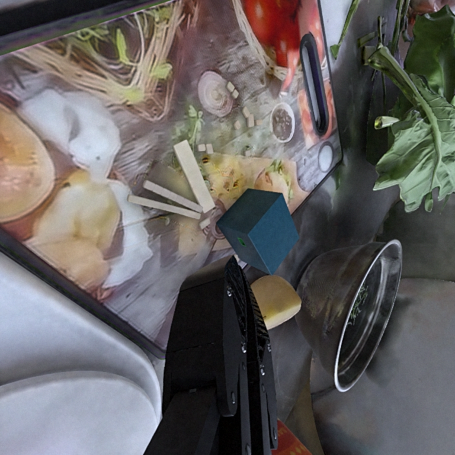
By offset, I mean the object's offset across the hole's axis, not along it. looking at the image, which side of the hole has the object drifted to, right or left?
right
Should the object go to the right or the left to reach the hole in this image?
The left
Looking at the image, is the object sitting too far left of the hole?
No
